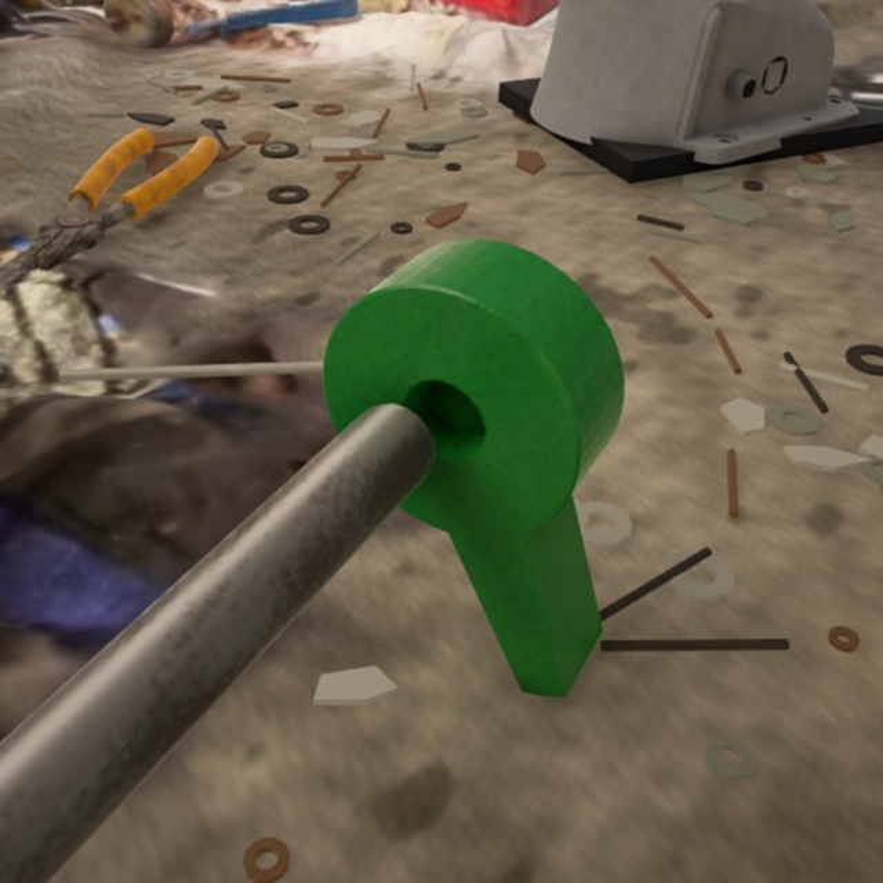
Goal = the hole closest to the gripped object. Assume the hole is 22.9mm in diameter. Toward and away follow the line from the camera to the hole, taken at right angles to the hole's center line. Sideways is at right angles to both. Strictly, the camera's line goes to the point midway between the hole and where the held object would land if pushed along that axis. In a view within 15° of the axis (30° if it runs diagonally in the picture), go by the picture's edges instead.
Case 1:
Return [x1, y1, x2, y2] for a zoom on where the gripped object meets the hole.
[150, 230, 550, 630]
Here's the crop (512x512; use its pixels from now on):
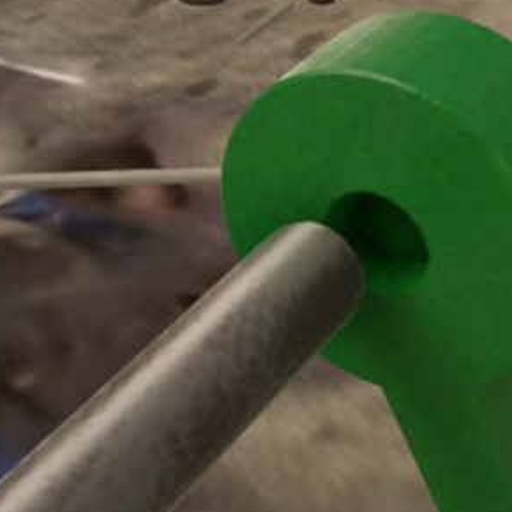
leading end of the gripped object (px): [320, 266]
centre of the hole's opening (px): [374, 244]
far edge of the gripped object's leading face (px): [295, 292]
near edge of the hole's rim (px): [407, 212]
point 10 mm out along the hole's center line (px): [349, 271]
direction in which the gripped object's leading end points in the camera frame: [0.49, -0.52, 0.70]
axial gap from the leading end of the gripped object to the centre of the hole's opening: 0.58 cm
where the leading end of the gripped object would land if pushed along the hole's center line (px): [335, 251]

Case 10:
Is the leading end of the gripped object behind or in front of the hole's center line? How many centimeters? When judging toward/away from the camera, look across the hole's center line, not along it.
behind, 0.88 cm

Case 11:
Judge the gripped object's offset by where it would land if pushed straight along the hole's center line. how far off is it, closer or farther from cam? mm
farther, 8.8 mm

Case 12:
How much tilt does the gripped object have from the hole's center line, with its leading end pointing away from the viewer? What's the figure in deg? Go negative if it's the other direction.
-1

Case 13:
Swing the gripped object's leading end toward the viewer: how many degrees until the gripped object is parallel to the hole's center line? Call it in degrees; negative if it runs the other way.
-1

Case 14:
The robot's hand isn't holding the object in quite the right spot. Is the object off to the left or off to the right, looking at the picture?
It's off to the left.
